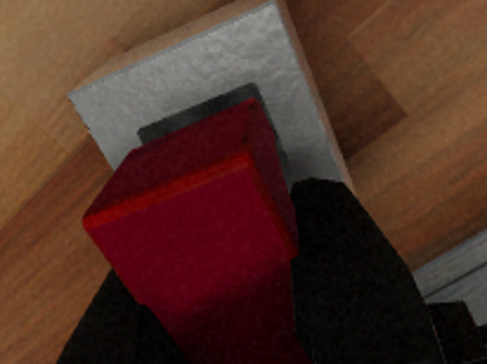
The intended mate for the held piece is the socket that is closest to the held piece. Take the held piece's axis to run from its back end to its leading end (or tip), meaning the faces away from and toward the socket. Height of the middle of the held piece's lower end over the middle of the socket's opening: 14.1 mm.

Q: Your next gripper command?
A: Move the held piece 2 mm left and 3 mm to the far side. Then slide it straight in.
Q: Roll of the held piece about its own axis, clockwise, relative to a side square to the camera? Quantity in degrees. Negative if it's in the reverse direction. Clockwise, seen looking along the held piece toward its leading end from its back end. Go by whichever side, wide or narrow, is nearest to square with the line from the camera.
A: -29
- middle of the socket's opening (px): (245, 211)
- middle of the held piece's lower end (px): (250, 234)
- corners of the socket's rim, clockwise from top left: (135, 130), (254, 80), (340, 282), (238, 311)
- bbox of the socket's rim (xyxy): [135, 80, 340, 311]
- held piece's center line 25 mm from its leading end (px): (243, 308)
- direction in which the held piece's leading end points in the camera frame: [0.06, -0.50, 0.86]
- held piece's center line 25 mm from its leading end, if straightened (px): (242, 308)
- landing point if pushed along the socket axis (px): (254, 203)
